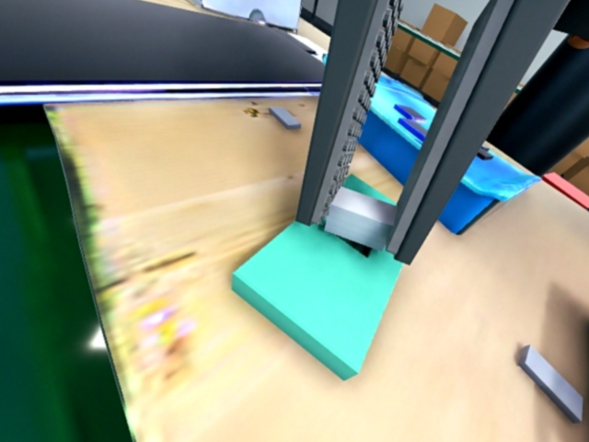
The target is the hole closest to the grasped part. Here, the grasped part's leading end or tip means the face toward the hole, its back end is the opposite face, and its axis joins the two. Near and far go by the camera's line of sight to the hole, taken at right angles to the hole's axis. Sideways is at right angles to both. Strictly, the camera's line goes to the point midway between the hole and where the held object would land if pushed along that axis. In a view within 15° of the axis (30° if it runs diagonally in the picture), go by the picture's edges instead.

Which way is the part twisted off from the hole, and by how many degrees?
Counterclockwise, 12°
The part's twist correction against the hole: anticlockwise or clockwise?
The twist correction is clockwise.
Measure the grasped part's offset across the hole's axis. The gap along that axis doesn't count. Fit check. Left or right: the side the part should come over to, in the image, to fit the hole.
Left
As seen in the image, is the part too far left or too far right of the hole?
Too far right
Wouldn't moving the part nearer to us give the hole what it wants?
No
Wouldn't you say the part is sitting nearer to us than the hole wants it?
Yes
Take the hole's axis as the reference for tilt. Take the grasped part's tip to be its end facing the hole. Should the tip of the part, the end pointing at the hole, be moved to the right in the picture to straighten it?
No
